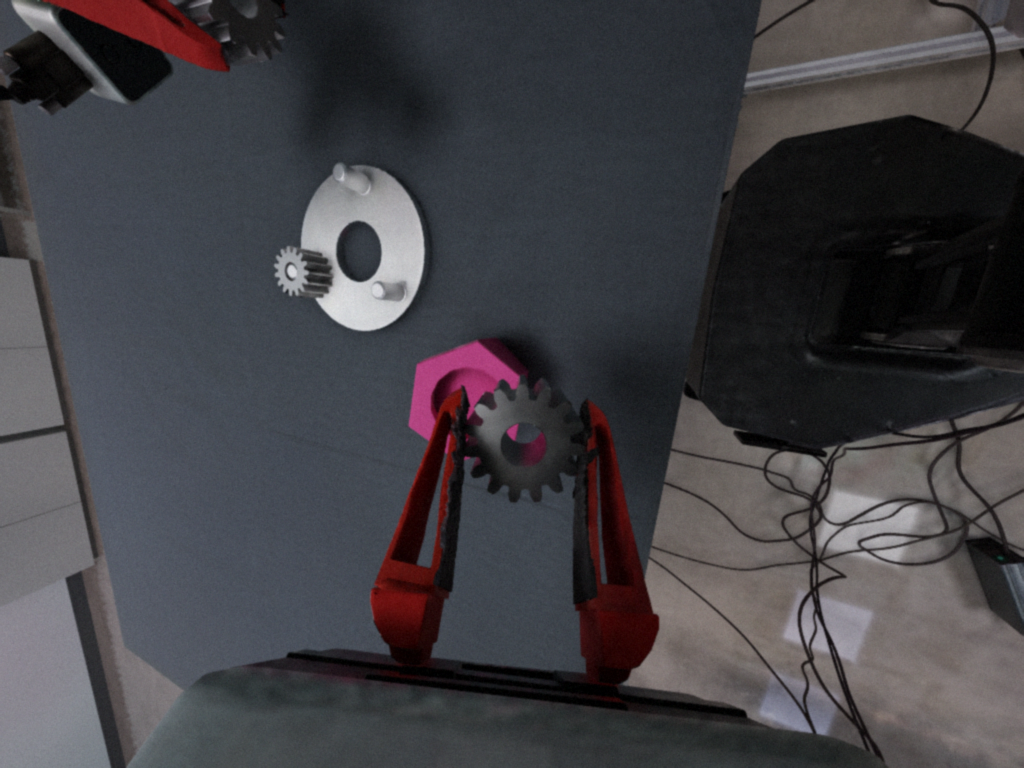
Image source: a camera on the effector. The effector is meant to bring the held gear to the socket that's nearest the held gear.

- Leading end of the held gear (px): (523, 425)
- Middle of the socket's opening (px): (468, 403)
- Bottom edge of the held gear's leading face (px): (523, 474)
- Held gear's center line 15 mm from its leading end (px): (523, 436)
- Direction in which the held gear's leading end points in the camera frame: [0.03, -0.14, 0.99]
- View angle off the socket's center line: 13 deg

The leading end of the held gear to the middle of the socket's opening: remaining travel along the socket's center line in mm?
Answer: Can't tell exactly when looking along the axis: roughly 72 to 94 mm. A side view would settle it.
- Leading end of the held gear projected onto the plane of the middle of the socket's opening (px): (505, 390)

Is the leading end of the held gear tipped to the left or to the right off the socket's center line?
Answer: Right

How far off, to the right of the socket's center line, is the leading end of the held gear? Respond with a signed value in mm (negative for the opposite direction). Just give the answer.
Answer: 24

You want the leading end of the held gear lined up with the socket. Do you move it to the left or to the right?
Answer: Left

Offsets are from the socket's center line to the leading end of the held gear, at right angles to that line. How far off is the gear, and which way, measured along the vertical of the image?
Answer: 8 mm toward the top

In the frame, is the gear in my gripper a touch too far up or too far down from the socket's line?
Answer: up
